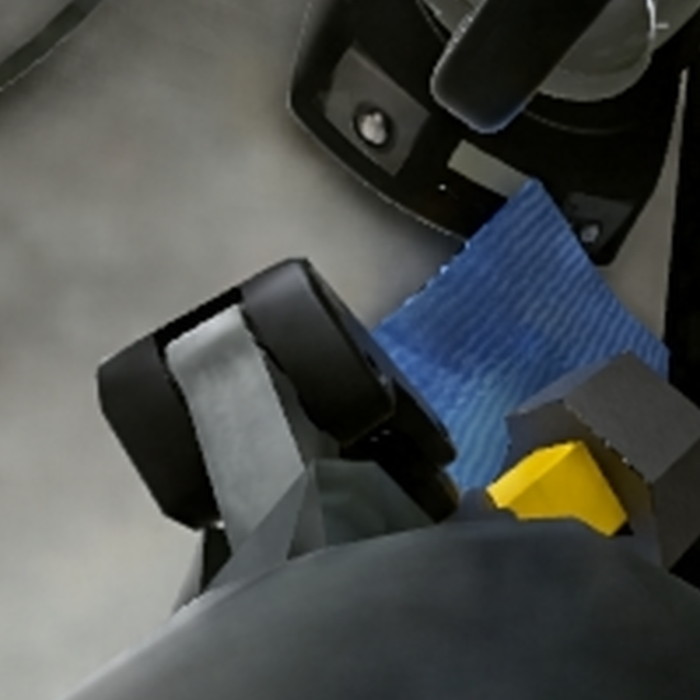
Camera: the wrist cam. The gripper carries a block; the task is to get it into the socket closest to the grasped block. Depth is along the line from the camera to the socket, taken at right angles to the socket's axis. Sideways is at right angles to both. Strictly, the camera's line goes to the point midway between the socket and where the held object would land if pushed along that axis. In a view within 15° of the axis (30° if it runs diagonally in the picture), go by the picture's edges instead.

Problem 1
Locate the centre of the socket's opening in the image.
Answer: (577, 492)

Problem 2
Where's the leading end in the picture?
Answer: (580, 482)

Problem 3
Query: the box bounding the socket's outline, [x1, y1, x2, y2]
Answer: [525, 441, 635, 536]

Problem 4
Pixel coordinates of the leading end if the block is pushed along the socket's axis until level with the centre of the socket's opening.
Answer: (580, 482)

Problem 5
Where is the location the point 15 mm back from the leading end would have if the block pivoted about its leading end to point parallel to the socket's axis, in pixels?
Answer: (546, 511)

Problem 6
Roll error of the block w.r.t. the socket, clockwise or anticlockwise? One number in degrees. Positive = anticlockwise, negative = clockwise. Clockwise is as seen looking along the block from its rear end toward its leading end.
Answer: 1

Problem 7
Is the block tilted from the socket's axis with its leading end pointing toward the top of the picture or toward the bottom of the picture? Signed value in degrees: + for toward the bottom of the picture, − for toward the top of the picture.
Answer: 0

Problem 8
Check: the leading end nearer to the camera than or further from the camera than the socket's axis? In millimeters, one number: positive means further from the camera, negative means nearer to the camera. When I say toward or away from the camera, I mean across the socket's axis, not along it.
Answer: -5.4

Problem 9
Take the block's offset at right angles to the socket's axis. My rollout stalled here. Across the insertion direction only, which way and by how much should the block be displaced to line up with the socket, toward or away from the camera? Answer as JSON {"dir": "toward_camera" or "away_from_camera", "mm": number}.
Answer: {"dir": "away_from_camera", "mm": 5.4}
